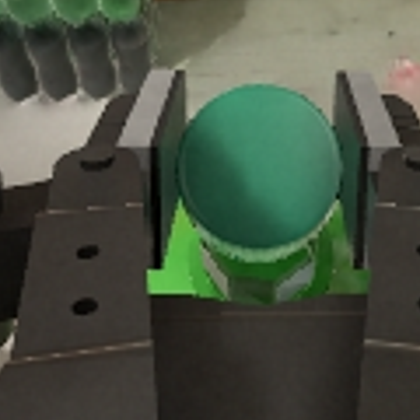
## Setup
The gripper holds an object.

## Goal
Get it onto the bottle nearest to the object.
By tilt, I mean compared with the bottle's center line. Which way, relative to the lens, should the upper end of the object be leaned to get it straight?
Away from the lens

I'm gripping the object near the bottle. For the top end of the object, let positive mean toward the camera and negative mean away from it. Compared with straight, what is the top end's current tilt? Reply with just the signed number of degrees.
16.5

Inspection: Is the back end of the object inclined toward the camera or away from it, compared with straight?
The back end is inclined 16.5° toward the camera.

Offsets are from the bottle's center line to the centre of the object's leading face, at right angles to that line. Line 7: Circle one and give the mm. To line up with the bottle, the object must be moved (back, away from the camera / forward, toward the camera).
Forward, toward the camera, 3.7 mm

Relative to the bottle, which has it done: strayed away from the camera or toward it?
away
